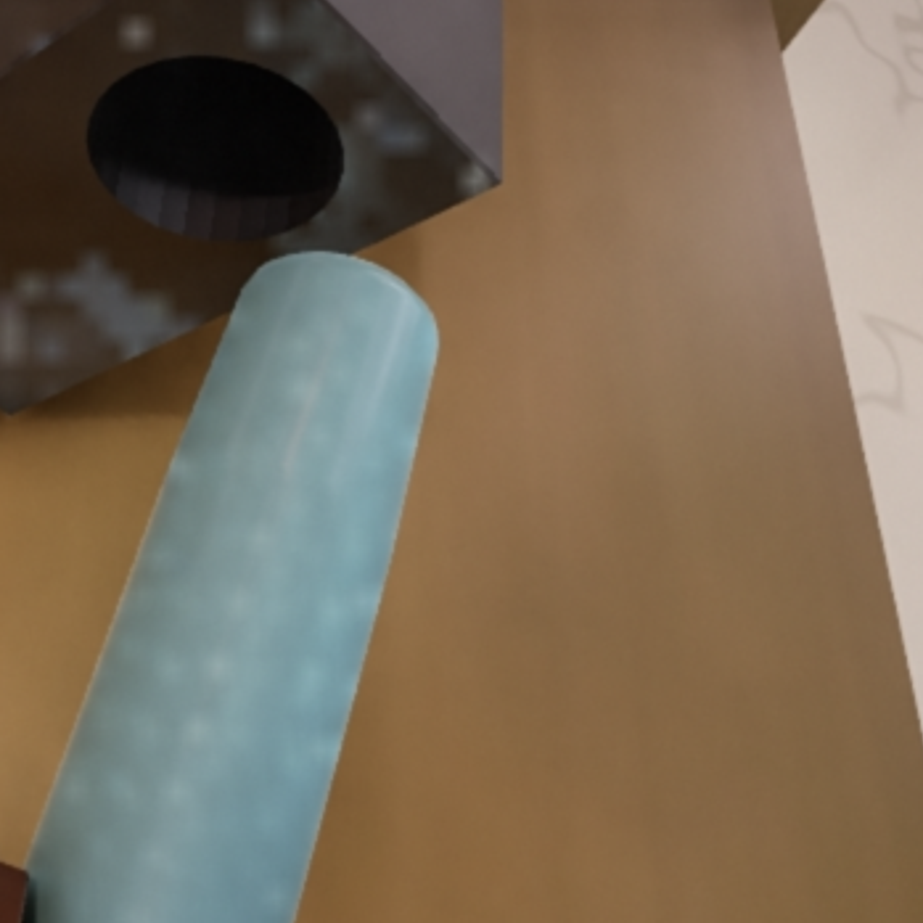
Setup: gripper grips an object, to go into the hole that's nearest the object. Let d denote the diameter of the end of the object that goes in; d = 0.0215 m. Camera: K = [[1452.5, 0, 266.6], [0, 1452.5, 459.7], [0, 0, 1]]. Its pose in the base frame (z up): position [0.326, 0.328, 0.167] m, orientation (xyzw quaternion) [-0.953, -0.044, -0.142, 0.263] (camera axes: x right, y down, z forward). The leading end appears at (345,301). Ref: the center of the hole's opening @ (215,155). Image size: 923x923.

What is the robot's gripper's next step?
Swing the object's tail end 11° right and 6° toward the camera, pivoting on its leading end. Shift the object 14.6 mm left. Then guide it straight in.
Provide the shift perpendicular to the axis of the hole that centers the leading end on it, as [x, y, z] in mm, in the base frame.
[-14.4, 1.2, -2.3]
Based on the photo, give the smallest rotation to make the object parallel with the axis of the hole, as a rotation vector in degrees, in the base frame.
[-8, 1, 9]
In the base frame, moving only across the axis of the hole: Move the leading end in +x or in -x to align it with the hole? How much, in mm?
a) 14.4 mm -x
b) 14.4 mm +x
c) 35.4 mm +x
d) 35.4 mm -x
a
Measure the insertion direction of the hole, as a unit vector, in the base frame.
[0.08, 1.00, 0.00]
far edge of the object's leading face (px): (337,351)
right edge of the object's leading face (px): (438,327)
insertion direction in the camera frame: [0.09, -0.84, 0.53]
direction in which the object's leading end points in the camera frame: [0.28, -0.85, 0.44]
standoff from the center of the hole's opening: 16.1 mm
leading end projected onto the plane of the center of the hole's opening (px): (355,179)
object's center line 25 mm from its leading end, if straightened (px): (328,523)
